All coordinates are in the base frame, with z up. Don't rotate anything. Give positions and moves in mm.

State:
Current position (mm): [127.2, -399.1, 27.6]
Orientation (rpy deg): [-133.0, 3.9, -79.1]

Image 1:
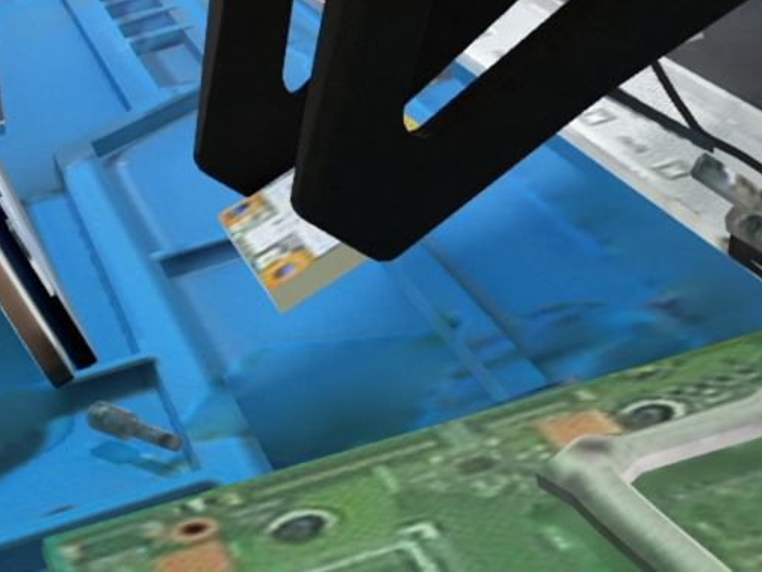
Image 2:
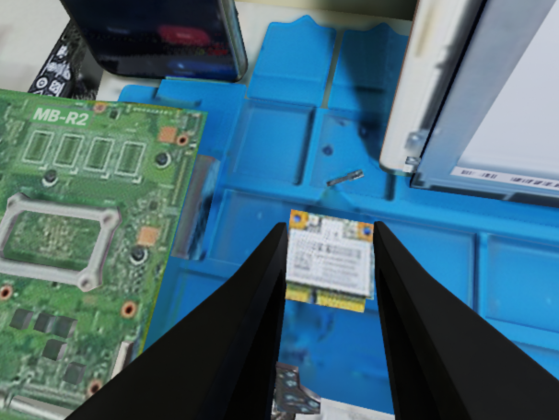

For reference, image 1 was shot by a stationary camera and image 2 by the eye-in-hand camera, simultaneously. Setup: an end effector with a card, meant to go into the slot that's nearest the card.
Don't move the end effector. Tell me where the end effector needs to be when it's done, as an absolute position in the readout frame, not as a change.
[127.2, -399.1, 27.6]
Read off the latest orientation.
[-133.0, 3.9, -79.1]
